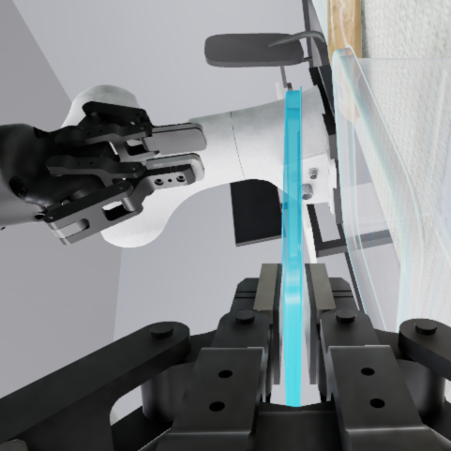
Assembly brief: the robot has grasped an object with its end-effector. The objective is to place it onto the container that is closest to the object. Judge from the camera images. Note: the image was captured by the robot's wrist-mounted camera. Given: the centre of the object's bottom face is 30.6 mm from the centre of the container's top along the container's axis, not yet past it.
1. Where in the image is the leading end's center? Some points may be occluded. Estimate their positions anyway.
(300,265)
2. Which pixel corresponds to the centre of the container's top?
(362,234)
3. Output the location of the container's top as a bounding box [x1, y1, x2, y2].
[332, 52, 403, 391]
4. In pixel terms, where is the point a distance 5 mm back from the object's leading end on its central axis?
(290,265)
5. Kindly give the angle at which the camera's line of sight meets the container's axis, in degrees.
82.3 deg
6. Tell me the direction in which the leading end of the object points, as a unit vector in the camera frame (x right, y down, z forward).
[1.00, 0.00, 0.04]
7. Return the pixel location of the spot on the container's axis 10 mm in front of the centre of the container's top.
(341,238)
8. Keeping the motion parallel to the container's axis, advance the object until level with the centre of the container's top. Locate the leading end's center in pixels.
(363,252)
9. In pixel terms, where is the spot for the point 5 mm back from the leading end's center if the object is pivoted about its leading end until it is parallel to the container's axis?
(290,267)
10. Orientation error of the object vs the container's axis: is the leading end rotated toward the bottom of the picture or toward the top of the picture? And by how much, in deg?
Down, 11.0 deg
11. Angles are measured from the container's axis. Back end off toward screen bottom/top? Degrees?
Toward screen top, 11.0°
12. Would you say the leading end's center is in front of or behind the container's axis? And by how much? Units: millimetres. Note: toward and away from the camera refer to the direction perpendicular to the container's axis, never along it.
Can't tell exactly from this view: probably between 6.0 mm behind and 21.0 mm behind. A closer look or another angle would help.
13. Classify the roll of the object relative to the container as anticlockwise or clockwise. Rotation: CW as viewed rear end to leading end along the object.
Anticlockwise
